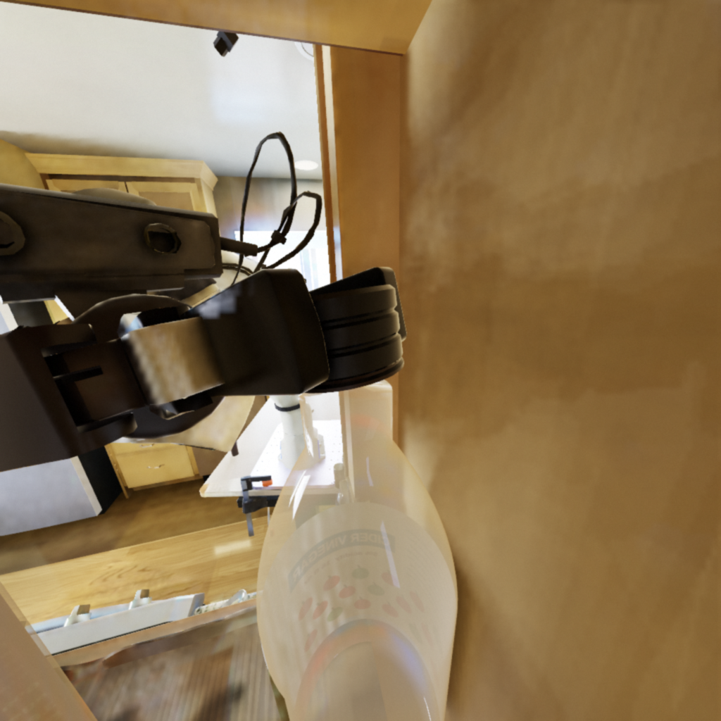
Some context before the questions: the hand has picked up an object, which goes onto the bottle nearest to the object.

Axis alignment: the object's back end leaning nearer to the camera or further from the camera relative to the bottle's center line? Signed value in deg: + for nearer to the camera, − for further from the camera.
-5
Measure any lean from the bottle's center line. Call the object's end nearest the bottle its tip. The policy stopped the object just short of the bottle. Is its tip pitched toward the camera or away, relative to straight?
Its tip is pitched toward the camera.
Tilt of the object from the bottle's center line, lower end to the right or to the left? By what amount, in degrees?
Right, 6 deg
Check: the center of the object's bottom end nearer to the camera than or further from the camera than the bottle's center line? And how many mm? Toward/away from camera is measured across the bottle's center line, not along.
Nearer, 3 mm
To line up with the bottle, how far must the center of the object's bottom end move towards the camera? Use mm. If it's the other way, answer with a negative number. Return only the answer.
-3
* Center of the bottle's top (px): (345, 389)
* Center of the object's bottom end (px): (344, 370)
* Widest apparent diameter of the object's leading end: 122 px
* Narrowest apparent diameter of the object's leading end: 33 px
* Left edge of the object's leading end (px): (285, 381)
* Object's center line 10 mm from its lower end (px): (337, 331)
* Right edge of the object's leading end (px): (402, 360)
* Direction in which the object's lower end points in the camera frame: [0.15, 0.96, 0.24]
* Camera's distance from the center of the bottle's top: 7.2 cm
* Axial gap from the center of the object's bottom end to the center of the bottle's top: 7 mm
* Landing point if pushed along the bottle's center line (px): (345, 395)
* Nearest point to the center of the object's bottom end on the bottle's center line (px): (344, 366)
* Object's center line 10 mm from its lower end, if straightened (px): (341, 331)
